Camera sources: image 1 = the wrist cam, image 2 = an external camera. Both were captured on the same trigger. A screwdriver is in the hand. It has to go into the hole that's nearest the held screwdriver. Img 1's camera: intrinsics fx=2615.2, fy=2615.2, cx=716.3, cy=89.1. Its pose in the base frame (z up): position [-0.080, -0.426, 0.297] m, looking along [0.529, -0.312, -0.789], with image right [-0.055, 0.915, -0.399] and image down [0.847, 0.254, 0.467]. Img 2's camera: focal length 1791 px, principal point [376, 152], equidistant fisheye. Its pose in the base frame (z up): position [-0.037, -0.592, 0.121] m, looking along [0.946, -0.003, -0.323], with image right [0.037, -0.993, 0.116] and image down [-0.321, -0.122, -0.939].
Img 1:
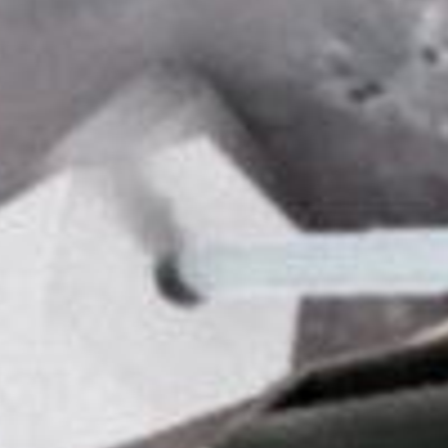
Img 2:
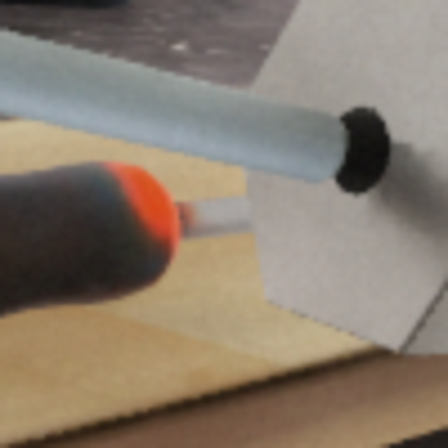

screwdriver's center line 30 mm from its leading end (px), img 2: [49, 80]
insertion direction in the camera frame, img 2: [0.73, 0.07, 0.68]
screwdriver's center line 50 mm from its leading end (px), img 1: [424, 258]
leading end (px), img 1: [196, 268]
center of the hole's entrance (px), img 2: [358, 150]
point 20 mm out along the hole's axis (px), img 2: [193, 135]
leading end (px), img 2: [333, 151]
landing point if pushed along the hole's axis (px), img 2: [359, 153]
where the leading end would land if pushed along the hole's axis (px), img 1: [184, 273]
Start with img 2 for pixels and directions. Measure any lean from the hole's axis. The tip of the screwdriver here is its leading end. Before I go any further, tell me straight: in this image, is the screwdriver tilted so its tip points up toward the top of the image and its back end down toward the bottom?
No
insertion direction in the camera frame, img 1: [-0.63, 0.27, 0.73]
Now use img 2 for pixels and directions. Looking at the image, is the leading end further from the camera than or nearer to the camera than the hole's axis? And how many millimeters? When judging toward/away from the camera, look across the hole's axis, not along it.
nearer, 0.1 mm
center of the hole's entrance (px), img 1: [183, 276]
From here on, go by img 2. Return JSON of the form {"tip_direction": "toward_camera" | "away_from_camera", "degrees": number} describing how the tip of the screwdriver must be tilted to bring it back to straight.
{"tip_direction": "away_from_camera", "degrees": 9}
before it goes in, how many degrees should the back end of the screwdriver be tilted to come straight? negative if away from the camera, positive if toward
+9°
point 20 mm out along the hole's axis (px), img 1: [260, 241]
